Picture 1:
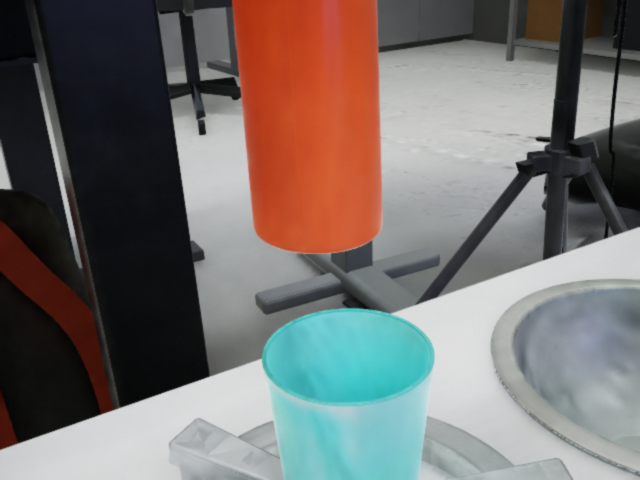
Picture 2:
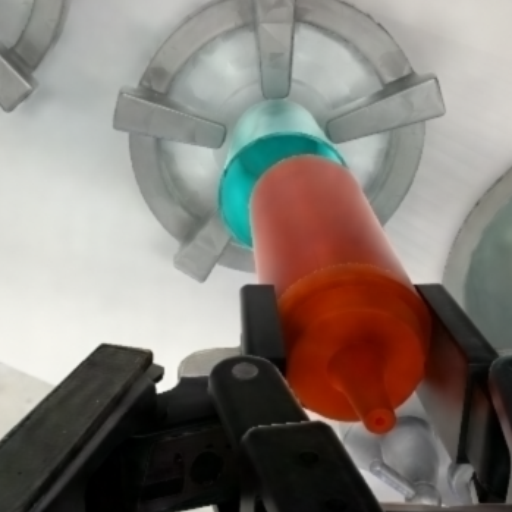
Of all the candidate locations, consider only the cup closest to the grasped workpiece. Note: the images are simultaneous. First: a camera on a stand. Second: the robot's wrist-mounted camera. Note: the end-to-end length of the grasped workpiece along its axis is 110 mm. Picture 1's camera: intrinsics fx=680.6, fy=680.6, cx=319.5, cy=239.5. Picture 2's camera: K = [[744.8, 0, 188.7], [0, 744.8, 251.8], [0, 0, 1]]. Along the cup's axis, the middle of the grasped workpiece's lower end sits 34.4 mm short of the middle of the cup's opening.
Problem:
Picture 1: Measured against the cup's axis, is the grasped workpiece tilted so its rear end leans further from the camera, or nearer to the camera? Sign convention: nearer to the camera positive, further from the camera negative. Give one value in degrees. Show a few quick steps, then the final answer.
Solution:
Leading end at [318, 227]
50 mm back along its center line: [313, 38]
If it were straight, that would be at [309, 37]
The difference has a component of 0.7 px nearer to the camera
At about 0.56 px/mm, that's 0.7 / 0.56 = 1.2 mm
Its rear end leans asin(1.2 / 50) = 1° that way, so its leading end points further from the camera
So: 1

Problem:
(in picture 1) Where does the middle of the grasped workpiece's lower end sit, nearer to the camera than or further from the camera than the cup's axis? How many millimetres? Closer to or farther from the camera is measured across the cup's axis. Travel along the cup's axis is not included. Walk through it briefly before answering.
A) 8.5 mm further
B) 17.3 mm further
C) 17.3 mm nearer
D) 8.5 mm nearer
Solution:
Picture 1: leading end at [318, 227], cup at [347, 350]
Picture 2: leading end at [305, 206], cup at [285, 197]
Let g be the gap along the axis, d the offset away from picture 1's camera, and s the offset to the right in picture 1
s ≈ -6.8 mm
In picture 1 it looks 33.3 mm out along the axis: 0.84 g + 0.55 d + 0.01 s = 33.3
In picture 2 it looks 5.5 mm across the axis (right is positive): 0.93 d + 0.36 s = 5.5
Solving: g = 34.1 mm, d = 8.5 mm
So: A

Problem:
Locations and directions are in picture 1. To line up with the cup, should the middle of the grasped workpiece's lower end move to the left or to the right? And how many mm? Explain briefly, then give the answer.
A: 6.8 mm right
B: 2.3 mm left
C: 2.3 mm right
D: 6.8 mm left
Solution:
Leading end at [318, 227], cup at [347, 350]
Gap along the axis ≈ 34.4 mm
Pushed straight in, it lands at [323, 335]
Its miss has a component of 23.8 px to the left
Scale that way ≈ 3.48 px/mm
Offset = 23.8 / 3.48 = 6.8 mm
So: A
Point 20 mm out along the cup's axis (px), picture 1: [345, 288]
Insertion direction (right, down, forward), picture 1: [0.04, 0.91, 0.41]
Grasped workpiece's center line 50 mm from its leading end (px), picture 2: [320, 285]
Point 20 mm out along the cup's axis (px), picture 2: [289, 218]
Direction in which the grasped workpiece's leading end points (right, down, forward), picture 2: [0.06, -0.45, 0.89]
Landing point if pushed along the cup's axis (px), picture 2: [296, 170]

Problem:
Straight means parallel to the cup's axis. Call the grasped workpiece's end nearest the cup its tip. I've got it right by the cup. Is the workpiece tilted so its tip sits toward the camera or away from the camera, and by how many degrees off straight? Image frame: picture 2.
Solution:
Tip toward the camera, 2°

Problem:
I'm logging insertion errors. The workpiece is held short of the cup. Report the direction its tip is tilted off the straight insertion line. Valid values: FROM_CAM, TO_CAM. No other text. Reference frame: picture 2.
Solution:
TO_CAM
